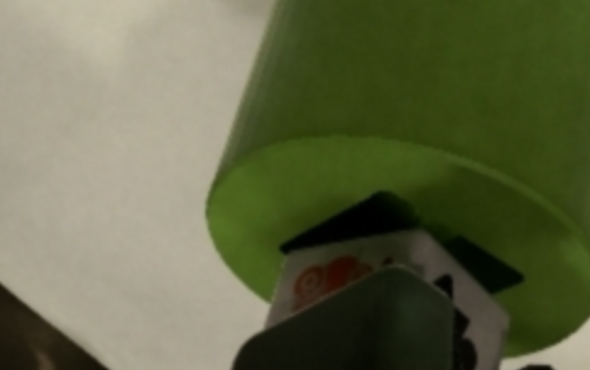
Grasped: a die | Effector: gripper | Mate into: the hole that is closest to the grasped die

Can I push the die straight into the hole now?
Not yet. Roll the die 17.0 degrees counterclockwise, as seen from its tail end. Then slide it straight in.
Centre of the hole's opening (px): (399, 263)
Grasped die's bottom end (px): (399, 280)
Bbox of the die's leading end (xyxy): [282, 221, 516, 331]
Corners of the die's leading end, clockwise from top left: (282, 247), (424, 221), (516, 313), (378, 331)
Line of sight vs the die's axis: 61.2 degrees
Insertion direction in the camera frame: [0.21, -0.78, 0.59]
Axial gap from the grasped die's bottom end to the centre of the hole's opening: 1.8 mm
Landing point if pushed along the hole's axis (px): (403, 263)
